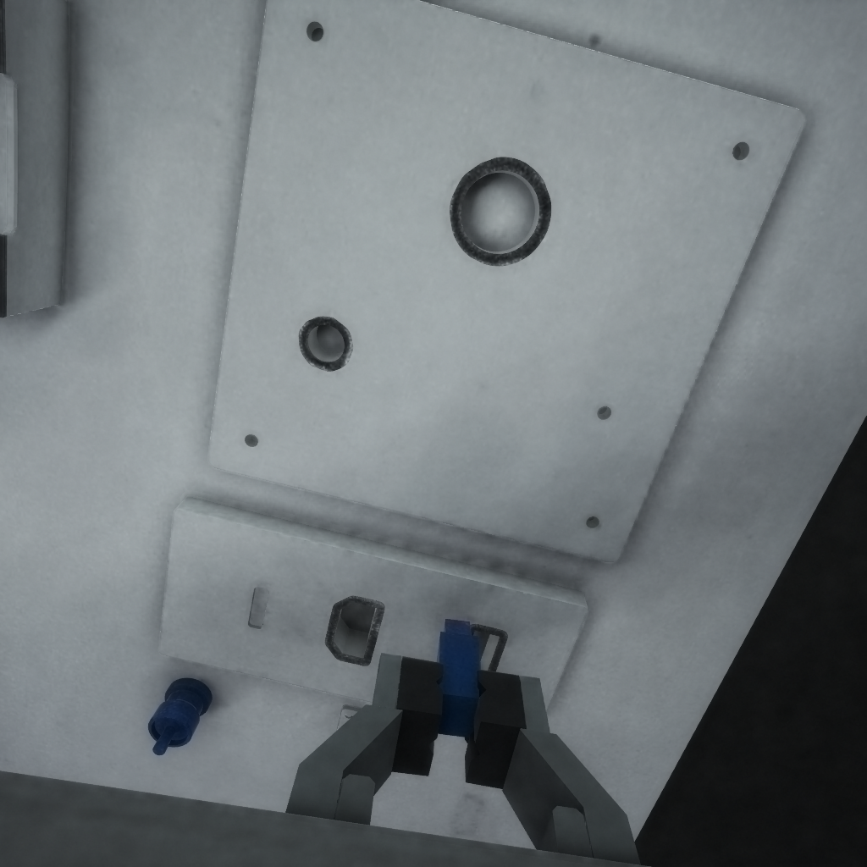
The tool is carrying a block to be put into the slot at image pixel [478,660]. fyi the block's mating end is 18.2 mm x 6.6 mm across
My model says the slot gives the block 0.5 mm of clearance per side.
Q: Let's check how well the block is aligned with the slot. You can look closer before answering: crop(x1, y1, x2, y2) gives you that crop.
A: crop(290, 520, 570, 800)
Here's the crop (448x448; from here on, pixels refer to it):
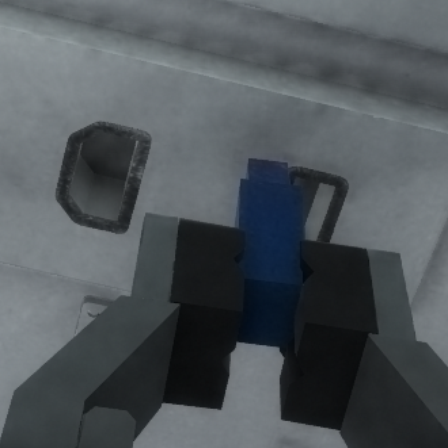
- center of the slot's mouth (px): (301, 224)
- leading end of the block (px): (260, 210)
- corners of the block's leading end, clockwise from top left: (248, 157), (288, 162), (273, 262), (234, 257)
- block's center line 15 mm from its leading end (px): (263, 264)
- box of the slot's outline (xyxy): [267, 177, 336, 269]
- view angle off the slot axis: 41 degrees
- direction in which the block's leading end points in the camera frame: [0.01, -0.18, 0.98]
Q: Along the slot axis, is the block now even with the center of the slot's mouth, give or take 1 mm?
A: no
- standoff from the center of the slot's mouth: 12.0 mm
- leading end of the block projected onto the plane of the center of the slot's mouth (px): (261, 163)
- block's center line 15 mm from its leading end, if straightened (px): (259, 279)
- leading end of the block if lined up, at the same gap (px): (303, 274)
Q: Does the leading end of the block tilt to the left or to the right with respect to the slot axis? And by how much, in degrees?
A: 2 degrees left
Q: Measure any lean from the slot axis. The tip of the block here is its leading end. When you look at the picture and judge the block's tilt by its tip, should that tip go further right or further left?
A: The tip should go further right.
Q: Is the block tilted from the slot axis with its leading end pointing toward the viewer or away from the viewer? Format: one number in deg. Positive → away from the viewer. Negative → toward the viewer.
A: 11
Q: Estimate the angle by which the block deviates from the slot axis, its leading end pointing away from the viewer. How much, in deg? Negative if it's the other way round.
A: 11
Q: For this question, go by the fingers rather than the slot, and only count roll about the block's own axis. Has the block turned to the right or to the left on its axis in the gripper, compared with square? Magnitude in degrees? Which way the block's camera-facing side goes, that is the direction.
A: 2 degrees left
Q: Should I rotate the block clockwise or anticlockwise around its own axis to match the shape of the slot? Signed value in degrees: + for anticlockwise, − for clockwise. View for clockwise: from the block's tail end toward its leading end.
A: -7
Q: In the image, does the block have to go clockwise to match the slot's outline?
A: Yes.
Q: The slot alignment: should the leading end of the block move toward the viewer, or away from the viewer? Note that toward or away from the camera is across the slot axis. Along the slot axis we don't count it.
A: away
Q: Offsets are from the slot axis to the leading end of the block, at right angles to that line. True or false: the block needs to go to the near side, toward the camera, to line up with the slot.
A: False
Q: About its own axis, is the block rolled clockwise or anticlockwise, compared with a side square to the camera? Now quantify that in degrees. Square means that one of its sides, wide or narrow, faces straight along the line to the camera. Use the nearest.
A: 10 degrees clockwise
